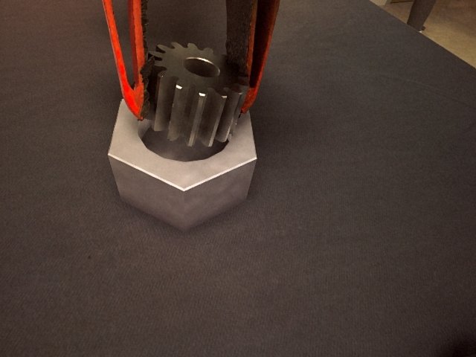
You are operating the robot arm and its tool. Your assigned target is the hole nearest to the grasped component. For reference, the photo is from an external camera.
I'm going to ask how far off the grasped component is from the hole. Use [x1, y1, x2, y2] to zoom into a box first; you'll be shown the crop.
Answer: [110, 40, 280, 210]
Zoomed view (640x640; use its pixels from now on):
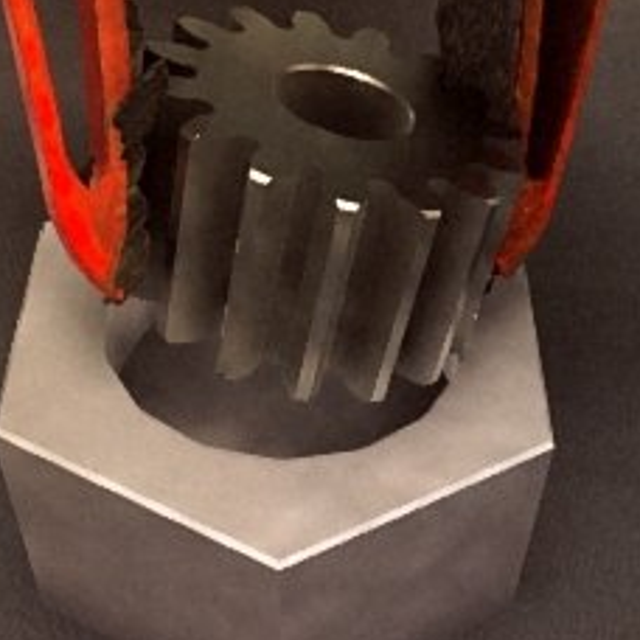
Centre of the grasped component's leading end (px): (302, 290)

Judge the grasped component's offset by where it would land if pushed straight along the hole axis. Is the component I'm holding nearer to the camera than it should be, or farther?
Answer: It's farther than it should be.

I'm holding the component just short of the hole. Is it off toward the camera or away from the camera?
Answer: It's off away from the camera.

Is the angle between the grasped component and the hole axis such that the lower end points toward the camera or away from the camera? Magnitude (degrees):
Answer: Toward, 5.3°

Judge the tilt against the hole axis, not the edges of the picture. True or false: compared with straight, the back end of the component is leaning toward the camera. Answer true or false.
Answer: false

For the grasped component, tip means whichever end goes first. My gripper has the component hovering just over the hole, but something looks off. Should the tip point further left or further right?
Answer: Further right.

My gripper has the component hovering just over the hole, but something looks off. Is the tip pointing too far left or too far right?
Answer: Too far left.
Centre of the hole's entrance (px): (286, 326)
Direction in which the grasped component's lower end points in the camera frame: [-0.29, 0.68, 0.68]
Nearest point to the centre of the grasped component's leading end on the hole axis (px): (286, 299)
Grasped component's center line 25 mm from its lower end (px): (344, 103)
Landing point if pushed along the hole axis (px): (301, 317)
